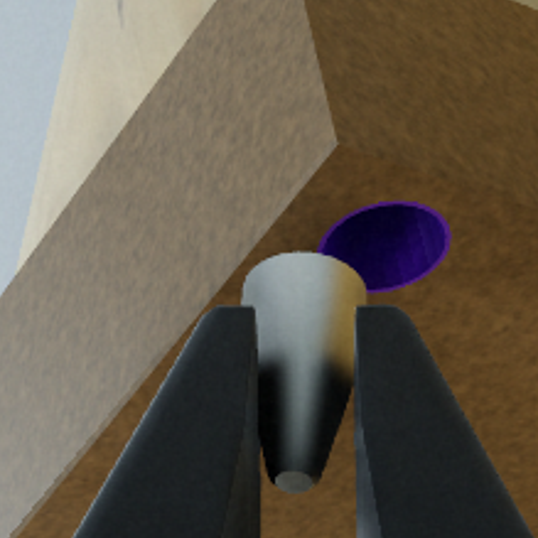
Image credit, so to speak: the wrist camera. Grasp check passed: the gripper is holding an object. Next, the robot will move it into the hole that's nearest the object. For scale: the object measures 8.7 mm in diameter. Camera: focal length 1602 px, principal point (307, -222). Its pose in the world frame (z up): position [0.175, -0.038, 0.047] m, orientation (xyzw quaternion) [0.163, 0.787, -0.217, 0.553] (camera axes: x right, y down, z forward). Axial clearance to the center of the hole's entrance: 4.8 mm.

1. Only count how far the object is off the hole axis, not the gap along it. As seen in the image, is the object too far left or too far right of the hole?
Too far left
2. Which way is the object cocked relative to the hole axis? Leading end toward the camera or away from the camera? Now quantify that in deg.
2.7 degrees away
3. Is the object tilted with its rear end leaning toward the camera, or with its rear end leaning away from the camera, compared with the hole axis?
toward
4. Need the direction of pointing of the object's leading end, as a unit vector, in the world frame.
[0.38, -0.90, -0.20]
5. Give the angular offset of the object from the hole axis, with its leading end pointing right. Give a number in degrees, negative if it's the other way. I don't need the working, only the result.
+11.4
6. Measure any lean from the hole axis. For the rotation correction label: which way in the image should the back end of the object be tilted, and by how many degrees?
Right, 11.4°
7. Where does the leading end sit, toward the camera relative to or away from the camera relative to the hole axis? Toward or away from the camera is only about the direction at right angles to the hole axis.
toward
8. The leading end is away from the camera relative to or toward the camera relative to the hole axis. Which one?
toward
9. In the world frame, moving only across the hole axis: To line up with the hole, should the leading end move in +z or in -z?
-z
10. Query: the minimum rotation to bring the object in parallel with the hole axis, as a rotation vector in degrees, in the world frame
[-10, -5, 3]
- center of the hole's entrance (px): (384, 248)
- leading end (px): (304, 293)
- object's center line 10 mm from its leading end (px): (297, 419)
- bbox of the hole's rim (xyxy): [321, 204, 446, 289]
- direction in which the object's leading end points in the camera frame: [0.05, -0.55, 0.83]
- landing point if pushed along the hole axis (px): (294, 240)
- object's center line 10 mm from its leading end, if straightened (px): (328, 419)
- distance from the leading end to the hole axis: 7.1 mm
